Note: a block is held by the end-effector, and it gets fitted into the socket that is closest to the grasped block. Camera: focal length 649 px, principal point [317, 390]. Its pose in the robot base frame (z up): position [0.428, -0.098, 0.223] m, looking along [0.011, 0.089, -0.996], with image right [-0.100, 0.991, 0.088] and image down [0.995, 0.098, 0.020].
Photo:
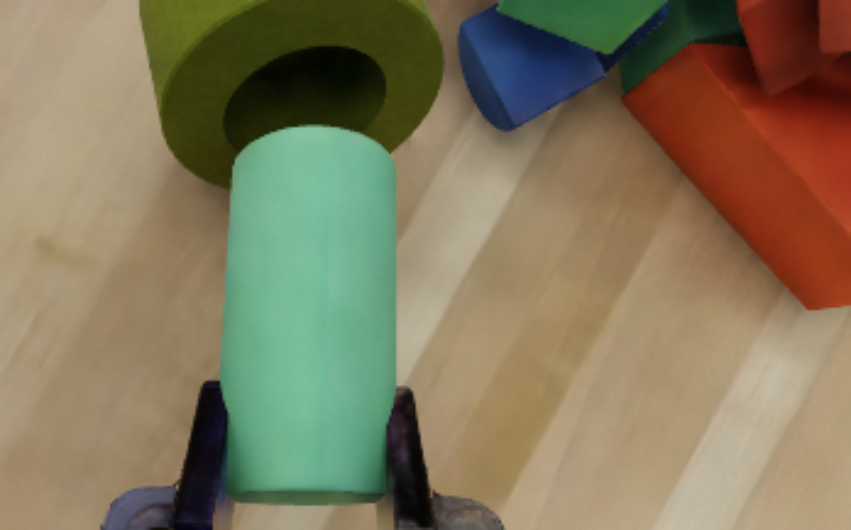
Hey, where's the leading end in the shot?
[313, 173]
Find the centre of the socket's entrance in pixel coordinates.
[305, 111]
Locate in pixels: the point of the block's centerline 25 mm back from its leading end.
[311, 275]
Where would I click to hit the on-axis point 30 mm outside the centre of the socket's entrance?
[334, 220]
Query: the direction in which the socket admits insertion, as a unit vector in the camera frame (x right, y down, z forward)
[-0.23, -0.94, 0.26]
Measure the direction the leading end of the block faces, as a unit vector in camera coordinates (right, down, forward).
[0.02, -0.97, 0.24]
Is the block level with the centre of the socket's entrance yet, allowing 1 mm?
No
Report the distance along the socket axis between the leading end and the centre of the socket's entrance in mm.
18.7 mm
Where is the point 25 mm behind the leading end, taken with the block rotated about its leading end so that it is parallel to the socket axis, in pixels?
[339, 270]
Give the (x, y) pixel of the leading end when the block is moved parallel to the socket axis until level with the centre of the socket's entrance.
[296, 105]
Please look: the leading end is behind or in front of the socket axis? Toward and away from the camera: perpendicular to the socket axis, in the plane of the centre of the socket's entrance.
In front
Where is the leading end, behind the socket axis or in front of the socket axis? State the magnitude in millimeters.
3.0 mm in front
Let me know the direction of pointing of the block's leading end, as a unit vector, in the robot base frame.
[-0.97, -0.05, -0.25]
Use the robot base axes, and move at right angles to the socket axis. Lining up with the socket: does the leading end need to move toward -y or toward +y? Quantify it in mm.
2.3 mm +y
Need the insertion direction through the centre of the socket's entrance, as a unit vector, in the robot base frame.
[-0.91, -0.29, -0.30]
